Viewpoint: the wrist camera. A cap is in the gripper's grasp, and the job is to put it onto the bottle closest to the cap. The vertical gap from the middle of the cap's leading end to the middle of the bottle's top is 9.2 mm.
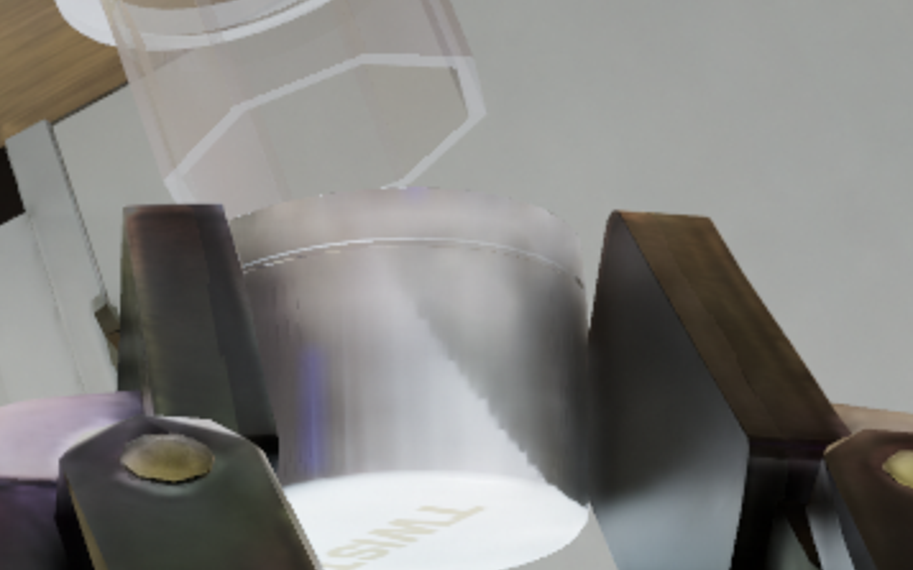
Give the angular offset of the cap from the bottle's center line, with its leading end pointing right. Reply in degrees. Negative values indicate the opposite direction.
15
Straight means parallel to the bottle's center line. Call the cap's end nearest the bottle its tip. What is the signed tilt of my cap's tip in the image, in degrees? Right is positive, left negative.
15°
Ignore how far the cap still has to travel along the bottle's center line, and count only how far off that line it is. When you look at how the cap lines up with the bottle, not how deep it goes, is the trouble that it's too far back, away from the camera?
Yes
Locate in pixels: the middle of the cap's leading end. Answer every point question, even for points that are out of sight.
[371, 272]
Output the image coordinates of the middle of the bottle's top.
[328, 146]
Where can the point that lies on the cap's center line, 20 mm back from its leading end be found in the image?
[388, 517]
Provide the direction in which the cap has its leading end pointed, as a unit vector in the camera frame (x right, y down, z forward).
[-0.01, -0.94, 0.33]
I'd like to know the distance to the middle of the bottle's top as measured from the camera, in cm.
18.2 cm
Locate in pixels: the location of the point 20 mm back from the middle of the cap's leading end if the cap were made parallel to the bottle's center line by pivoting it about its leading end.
[459, 503]
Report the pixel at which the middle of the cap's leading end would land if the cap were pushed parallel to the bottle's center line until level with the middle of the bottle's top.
[333, 172]
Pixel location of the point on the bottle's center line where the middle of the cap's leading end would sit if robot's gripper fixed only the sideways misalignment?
[367, 249]
